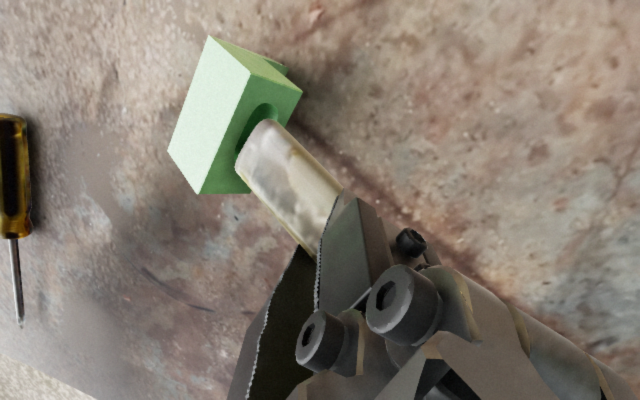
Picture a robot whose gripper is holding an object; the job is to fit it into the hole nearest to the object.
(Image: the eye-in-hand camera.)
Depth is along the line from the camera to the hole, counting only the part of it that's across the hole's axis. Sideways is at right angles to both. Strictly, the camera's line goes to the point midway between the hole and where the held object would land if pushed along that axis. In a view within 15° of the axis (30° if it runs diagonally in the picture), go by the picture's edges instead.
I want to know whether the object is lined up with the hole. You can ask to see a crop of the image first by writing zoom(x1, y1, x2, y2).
zoom(180, 80, 350, 250)
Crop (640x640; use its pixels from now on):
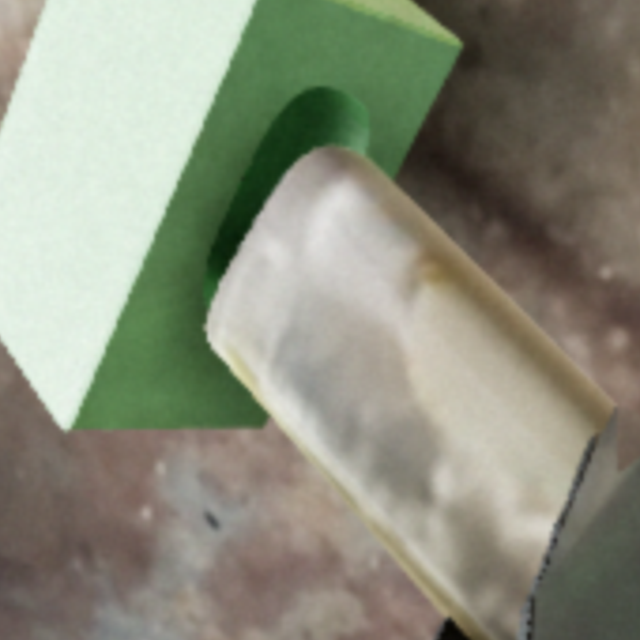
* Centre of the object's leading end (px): (278, 246)
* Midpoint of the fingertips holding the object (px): (566, 515)
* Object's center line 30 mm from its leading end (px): (480, 460)
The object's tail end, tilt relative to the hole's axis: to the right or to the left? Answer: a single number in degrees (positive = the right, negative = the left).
0.7
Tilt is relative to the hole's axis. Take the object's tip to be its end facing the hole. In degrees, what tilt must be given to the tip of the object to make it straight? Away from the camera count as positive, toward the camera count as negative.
+7.3°
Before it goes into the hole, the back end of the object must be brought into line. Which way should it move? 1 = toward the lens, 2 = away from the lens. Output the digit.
1
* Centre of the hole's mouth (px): (286, 210)
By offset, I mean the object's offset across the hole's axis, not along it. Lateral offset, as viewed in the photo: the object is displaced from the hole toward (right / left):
Left
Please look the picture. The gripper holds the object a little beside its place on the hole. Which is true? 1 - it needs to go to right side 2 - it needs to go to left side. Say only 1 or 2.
1
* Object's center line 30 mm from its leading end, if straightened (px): (464, 448)
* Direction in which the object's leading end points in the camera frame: [-0.65, -0.67, 0.35]
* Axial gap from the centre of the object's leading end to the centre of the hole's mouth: 2.5 mm
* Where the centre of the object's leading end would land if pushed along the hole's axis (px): (265, 231)
